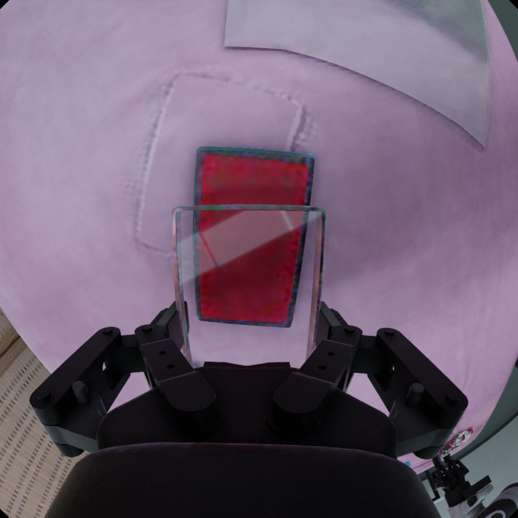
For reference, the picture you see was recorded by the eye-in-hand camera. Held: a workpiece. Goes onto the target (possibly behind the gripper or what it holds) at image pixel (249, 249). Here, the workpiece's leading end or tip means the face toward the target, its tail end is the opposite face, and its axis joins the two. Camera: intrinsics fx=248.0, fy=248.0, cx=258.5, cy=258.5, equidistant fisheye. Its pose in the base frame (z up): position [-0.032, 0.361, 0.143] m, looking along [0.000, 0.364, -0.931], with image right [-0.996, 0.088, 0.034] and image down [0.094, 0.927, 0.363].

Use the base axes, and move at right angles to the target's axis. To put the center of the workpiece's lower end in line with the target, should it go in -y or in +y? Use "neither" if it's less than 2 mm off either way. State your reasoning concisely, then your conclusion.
Move right ≈ 0.5 mm, along [-0.99, 0.11, 0.00]
Move away from the camera ≈ -30.8 mm, along [0.11, 0.99, 0.00]
y: 0.5 × 0.11 + -30.8 × 0.99 = -30.4 mm
=> -y
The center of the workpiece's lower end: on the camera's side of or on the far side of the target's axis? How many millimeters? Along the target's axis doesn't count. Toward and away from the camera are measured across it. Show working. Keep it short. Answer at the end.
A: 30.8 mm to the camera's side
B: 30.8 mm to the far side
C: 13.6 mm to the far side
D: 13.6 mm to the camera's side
Leading end at [247, 319], target at [249, 249]
Gap along the axis ≈ 33.3 mm
Pushed straight on, it lands at [248, 291]
Its miss has a component of 42.2 px away from the camera
Scale that way ≈ 1.37 px/mm
Offset = 42.2 / 1.37 = 30.8 mm
=> B
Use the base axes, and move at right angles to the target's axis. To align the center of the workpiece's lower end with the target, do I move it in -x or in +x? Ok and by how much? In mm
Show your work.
Move right ≈ 0.5 mm, along [-0.99, 0.11, 0.00]
Move away from the camera ≈ -30.8 mm, along [0.11, 0.99, 0.00]
x: 0.5 × -0.99 + -30.8 × 0.11 = -3.9 mm
=> -x, 3.9 mm
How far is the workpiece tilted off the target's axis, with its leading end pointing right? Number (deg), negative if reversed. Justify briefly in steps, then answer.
Leading end at [247, 319]
10 mm back along its center line: [247, 327]
If it were straight, that would be at [247, 330]
The difference has a component of 0.1 px left
At about 1.85 px/mm, that's 0.1 / 1.85 = 0.1 mm
Its tail end leans asin(0.1 / 10) = 1° that way, so its leading end points right
=> 1
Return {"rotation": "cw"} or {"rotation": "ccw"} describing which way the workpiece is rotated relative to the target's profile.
{"rotation": "ccw"}
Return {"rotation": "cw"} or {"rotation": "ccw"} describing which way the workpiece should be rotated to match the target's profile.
{"rotation": "cw"}
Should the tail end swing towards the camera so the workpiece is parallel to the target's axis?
No
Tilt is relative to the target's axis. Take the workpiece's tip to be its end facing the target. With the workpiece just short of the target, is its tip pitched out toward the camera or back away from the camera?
Back away from the camera
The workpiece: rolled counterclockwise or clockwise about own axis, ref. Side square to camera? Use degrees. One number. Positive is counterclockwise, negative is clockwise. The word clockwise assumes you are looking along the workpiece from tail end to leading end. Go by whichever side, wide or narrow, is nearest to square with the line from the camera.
1
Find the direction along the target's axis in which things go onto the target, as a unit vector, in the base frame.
[0.00, 0.00, -1.00]
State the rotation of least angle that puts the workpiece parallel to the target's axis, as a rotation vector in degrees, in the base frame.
[-8, 1, 0]
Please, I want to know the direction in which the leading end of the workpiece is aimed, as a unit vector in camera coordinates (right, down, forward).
[-0.03, -0.23, 0.97]
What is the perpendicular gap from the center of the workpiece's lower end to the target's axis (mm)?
30.8 mm
